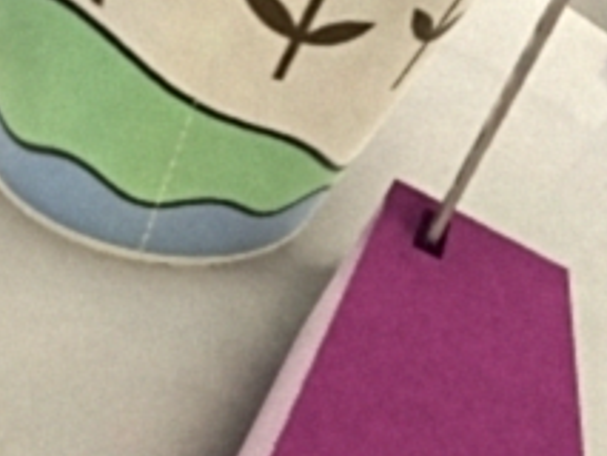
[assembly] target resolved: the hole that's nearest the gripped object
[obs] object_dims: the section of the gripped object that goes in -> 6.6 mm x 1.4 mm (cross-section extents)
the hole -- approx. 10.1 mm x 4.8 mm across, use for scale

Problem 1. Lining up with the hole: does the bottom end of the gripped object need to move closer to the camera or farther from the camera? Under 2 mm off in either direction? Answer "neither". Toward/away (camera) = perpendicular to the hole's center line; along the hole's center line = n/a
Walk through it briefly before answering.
Lower end at (431, 237), hole at (432, 232)
Gap along the axis ≈ 1.3 mm
Pushed straight in, it lands at (426, 243)
Its miss has a component of 12.0 px closer to the camera
Scale that way ≈ 4.07 px/mm
Offset = 12.0 / 4.07 = 2.9 mm
Final answer: Farther
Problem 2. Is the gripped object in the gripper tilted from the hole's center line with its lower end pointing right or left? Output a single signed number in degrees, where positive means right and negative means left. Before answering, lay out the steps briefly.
Lower end at (431, 237)
30 mm back along its center line: (525, 62)
If it were straight, that would be at (546, 71)
The difference has a component of 22.8 px left
At about 8.33 px/mm, that's 22.8 / 8.33 = 2.7 mm
Its tail end leans asin(2.7 / 30) = 5° that way, so its lower end points right
Final answer: 5
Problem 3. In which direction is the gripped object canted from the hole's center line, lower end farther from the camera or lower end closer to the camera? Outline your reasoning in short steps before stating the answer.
Lower end at (431, 237)
30 mm back along its center line: (525, 62)
If it were straight, that would be at (546, 71)
The difference has a component of 3.5 px closer to the camera
At about 2.21 px/mm, that's 3.5 / 2.21 = 1.6 mm
Its tail end leans asin(1.6 / 30) = 3° that way, so its lower end points farther from the camera
Final answer: Farther
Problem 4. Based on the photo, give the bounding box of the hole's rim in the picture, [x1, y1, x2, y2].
[411, 206, 450, 260]
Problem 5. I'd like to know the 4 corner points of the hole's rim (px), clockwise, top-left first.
(424, 206), (450, 220), (441, 260), (411, 245)
